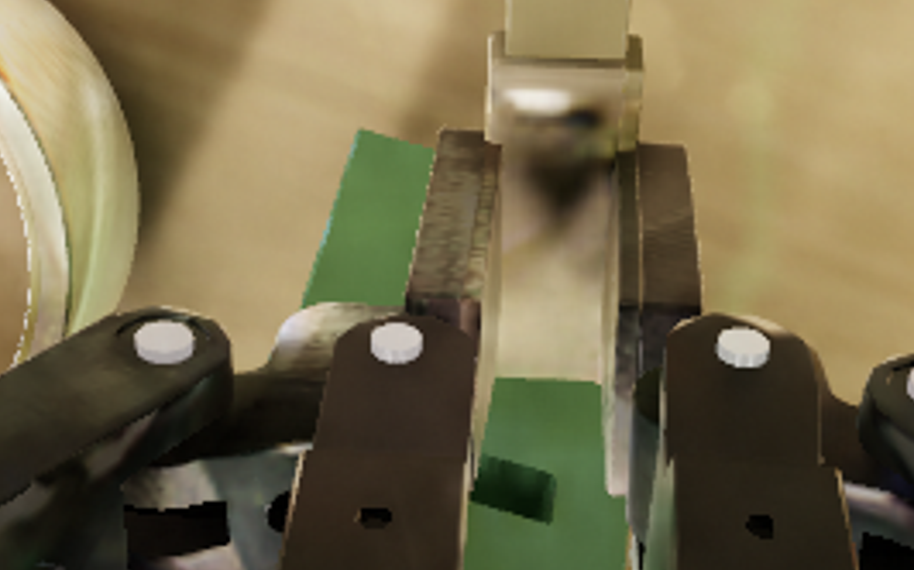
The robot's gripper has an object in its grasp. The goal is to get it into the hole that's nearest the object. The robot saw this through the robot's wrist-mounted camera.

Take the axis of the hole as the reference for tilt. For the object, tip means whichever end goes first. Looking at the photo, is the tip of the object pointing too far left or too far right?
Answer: It's pointing too far right.
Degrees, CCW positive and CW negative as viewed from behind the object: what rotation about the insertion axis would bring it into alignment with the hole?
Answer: -7°
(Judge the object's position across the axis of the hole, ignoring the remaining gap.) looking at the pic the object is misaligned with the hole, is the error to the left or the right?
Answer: to the right
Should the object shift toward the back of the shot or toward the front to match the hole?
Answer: Toward the front
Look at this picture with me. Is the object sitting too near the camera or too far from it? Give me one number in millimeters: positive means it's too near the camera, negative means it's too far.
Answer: -2 mm
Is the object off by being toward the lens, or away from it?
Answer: Away from the lens, 2 mm.
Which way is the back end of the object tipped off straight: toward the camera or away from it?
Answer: The back end is tipped toward the camera.
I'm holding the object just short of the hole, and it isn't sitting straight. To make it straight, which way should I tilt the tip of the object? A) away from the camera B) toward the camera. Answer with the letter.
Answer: B
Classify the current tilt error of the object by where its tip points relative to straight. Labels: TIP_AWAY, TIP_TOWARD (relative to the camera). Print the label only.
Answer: TIP_AWAY
